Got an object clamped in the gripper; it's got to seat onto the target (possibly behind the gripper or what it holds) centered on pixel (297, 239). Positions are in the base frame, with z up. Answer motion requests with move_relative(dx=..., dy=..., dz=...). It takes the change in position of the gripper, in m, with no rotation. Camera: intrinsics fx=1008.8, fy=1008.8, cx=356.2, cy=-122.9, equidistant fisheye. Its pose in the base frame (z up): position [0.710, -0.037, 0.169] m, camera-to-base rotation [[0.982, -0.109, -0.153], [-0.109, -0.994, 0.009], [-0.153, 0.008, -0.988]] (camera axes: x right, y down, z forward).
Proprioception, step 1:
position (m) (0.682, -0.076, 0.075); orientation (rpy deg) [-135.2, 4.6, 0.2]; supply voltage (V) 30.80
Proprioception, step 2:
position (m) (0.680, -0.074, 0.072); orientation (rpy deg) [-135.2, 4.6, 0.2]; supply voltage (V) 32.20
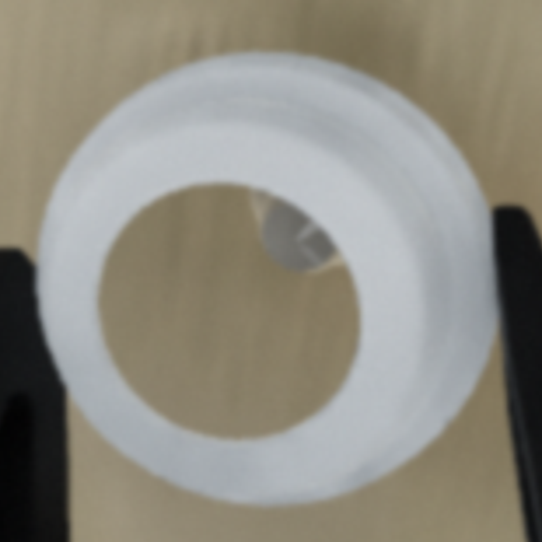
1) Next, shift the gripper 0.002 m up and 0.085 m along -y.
move_relative(dx=0.000, dy=-0.085, dz=0.002)

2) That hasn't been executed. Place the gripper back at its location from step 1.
move_relative(dx=0.002, dy=-0.002, dz=0.003)

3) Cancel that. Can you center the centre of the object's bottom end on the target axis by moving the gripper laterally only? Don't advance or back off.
move_relative(dx=0.000, dy=0.000, dz=0.000)

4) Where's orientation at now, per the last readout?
[-135.2, 4.6, 0.2]
